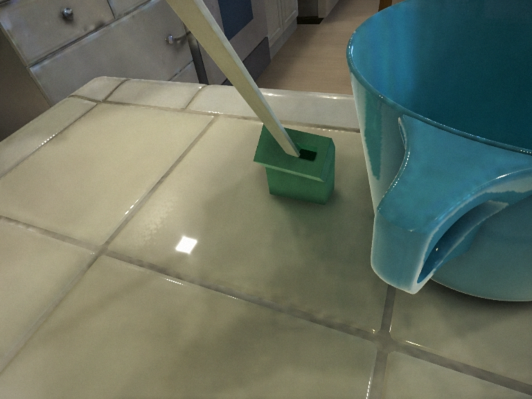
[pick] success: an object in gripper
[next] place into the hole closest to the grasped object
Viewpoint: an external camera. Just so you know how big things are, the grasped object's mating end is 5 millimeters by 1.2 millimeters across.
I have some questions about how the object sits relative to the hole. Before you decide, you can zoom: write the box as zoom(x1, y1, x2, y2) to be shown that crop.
zoom(240, 110, 340, 210)
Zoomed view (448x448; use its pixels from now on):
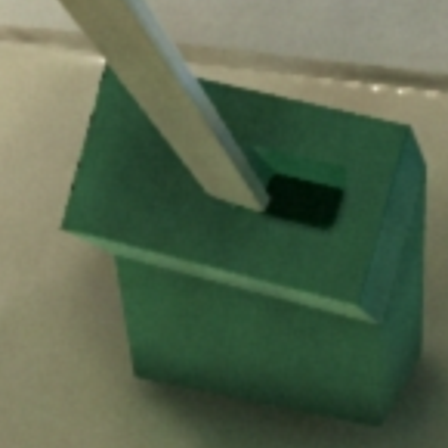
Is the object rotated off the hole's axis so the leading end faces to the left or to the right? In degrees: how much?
Left, 1°
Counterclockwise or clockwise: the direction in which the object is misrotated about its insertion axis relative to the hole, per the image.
clockwise
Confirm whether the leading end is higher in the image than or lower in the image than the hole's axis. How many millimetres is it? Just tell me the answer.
Lower, 1.7 mm
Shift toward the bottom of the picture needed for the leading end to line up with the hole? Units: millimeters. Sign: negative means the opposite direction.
-1.7
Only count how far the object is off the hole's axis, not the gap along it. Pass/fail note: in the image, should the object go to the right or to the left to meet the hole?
To the right
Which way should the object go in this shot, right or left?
It should go right.
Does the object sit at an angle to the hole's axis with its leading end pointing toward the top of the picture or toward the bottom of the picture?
Down
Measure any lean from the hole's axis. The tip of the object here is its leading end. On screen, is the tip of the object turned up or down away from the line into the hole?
down
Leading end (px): (239, 196)
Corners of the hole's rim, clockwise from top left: (242, 142), (350, 167), (332, 231), (225, 205)
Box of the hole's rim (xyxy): [225, 142, 350, 231]
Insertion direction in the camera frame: [0.27, 0.04, 0.96]
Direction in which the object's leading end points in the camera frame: [0.26, 0.12, 0.96]
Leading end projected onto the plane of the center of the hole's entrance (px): (254, 209)
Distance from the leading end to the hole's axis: 3.1 mm
